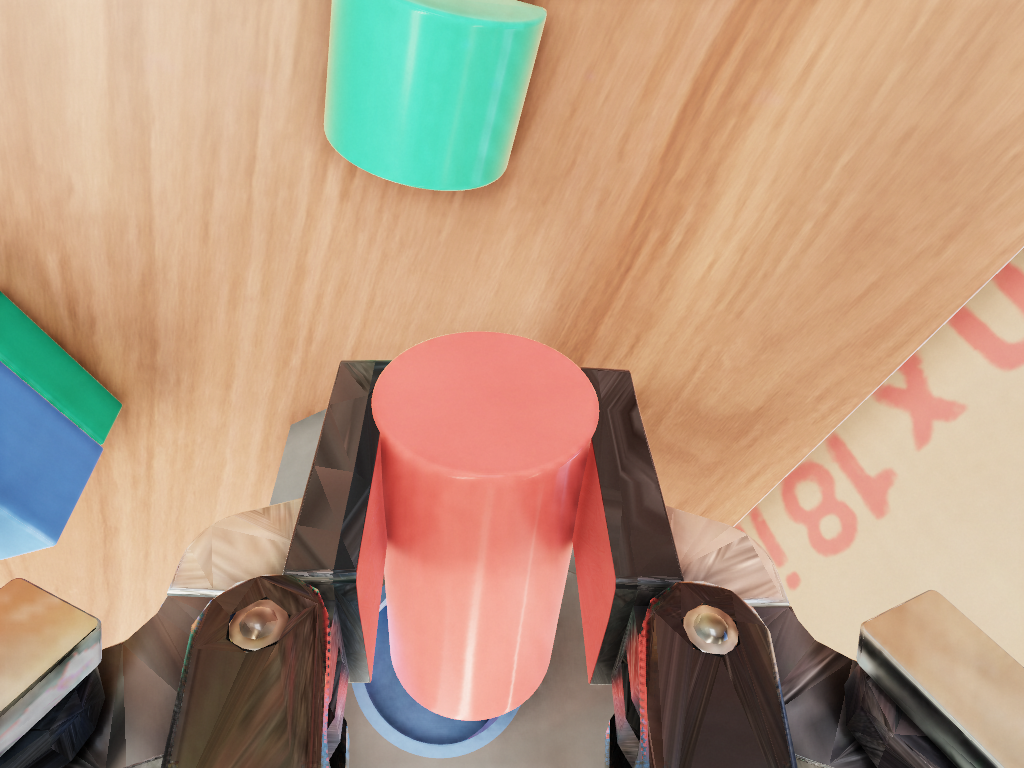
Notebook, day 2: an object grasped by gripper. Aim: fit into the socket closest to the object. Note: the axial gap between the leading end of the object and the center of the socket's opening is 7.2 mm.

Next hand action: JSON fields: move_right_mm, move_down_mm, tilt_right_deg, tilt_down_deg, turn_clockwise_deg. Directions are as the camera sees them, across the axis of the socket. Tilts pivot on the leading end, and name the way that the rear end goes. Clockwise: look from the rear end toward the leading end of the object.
{"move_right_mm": -4.0, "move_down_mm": 1.2, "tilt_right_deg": 10, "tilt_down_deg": 19, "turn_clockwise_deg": 0}
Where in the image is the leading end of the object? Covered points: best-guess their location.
[471, 641]
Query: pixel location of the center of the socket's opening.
[443, 654]
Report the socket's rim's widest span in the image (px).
170
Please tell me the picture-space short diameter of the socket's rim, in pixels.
158
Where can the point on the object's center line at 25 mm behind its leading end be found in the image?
[476, 560]
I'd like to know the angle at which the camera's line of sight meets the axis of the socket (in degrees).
14
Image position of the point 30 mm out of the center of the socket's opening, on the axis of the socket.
[476, 620]
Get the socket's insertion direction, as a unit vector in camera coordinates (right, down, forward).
[-0.26, 0.50, 0.82]
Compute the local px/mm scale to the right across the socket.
5.1
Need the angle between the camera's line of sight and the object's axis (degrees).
30
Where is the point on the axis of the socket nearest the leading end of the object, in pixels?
[450, 647]
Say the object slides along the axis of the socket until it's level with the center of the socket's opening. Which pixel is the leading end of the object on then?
[463, 649]
